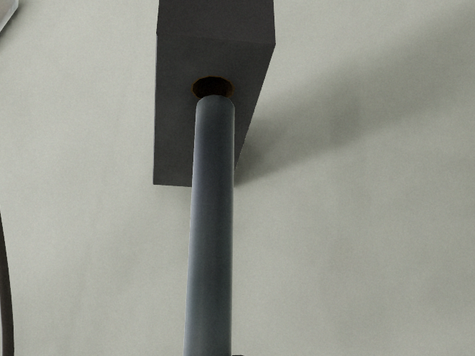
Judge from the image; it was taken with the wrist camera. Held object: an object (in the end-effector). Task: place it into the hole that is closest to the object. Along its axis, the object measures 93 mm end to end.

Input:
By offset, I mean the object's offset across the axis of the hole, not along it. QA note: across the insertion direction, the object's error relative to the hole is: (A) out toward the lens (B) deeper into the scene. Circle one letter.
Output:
B
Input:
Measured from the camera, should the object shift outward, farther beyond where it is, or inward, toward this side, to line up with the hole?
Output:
Inward
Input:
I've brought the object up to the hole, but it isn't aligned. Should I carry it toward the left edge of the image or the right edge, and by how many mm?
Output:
The left edge, 1 mm
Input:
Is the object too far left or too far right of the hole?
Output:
right
